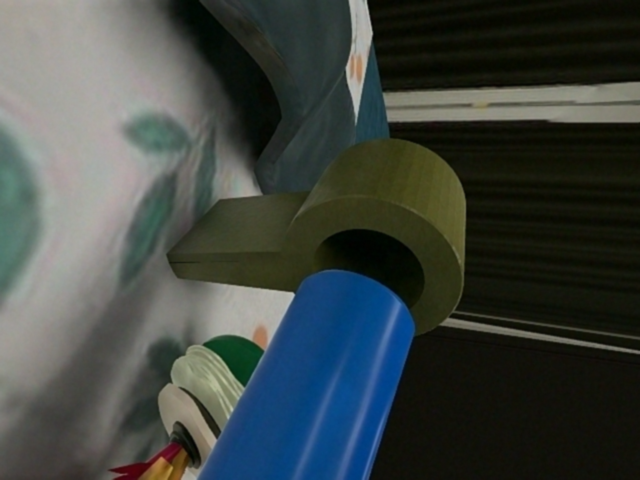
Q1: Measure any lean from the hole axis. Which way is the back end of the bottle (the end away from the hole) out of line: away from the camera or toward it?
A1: Away from the camera
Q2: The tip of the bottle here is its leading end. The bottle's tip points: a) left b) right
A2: b
